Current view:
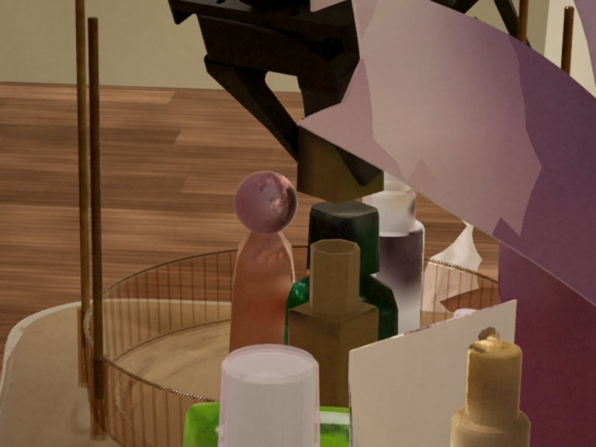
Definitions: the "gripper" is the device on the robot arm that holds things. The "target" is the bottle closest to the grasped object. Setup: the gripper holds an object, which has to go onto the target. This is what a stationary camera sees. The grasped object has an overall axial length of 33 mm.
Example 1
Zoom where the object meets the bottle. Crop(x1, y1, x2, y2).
crop(240, 110, 410, 280)
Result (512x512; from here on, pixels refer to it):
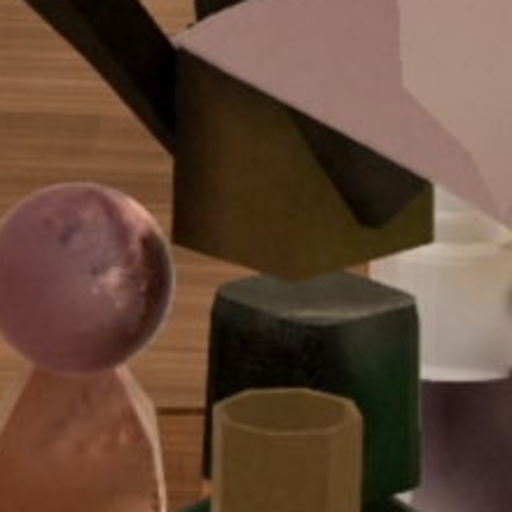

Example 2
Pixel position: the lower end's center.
[302, 241]

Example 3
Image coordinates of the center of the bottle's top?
[287, 411]

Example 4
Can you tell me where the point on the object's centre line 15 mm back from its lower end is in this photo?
[304, 146]

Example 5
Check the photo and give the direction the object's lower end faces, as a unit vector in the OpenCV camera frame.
[-0.01, 0.95, 0.32]

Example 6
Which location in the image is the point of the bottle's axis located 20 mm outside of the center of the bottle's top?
[291, 287]

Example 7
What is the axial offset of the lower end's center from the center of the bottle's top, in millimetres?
29.4 mm

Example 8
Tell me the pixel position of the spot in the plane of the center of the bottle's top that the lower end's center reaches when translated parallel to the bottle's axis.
[297, 426]

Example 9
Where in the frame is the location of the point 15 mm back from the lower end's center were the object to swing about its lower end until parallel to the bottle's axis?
[305, 146]

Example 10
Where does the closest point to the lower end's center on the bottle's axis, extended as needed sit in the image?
[292, 228]

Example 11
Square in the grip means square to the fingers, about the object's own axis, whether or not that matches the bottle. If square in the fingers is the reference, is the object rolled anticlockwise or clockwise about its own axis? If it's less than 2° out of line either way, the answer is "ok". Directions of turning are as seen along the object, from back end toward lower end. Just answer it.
clockwise

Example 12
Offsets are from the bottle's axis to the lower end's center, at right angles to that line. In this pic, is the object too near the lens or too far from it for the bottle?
Too near

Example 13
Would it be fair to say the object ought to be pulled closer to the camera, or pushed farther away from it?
pushed
